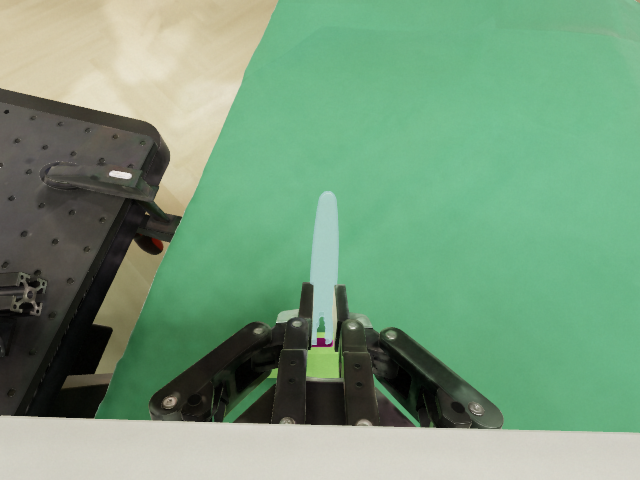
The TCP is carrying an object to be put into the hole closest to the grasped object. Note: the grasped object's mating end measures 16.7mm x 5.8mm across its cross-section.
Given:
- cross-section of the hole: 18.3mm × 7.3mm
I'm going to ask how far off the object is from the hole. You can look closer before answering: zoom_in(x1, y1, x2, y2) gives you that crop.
zoom_in(280, 290, 390, 400)
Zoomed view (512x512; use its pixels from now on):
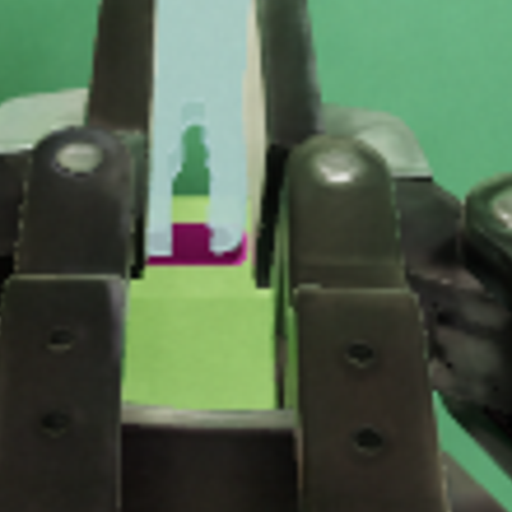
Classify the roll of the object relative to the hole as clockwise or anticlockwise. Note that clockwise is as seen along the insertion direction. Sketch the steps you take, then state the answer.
Across its leading end, its midline runs from (136, 242) to (241, 235)
Matched to the hole, that would run from (135, 238) to (242, 239)
So it's rolled about 5° anticlockwise
Answer: Anticlockwise
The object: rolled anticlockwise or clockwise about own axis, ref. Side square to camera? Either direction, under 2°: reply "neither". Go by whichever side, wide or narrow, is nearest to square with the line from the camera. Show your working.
Across its leading end, its midline runs from (136, 242) to (241, 235)
Square to the camera, that would run from (136, 236) to (242, 242)
So it's rolled about 9° anticlockwise
Answer: Anticlockwise
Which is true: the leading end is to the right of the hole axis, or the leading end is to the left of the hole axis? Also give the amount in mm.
0.3 mm right
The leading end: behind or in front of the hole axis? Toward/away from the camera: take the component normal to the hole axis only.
In front
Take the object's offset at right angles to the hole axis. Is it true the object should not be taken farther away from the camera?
No
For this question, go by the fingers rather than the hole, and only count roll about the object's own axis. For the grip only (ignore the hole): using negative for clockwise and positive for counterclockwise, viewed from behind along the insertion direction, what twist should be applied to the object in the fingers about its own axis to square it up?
-7°
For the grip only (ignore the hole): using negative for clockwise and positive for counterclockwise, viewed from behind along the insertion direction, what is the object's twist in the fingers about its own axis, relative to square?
7°
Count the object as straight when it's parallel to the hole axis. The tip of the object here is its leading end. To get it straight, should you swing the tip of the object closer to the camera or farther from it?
farther
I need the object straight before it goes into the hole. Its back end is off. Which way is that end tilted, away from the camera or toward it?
Away from the camera.
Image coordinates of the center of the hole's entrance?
(186, 243)
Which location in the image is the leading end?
(189, 239)
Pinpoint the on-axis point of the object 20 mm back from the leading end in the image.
(193, 143)
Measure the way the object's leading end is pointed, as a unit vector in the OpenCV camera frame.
[-0.03, 0.85, 0.52]
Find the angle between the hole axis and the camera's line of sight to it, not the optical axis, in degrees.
32
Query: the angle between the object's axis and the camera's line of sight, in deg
41
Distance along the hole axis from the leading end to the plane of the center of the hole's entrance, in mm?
11.1 mm
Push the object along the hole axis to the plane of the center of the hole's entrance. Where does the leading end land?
(186, 279)
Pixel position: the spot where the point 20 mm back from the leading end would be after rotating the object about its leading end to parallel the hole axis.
(193, 160)
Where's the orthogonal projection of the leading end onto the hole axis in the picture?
(188, 203)
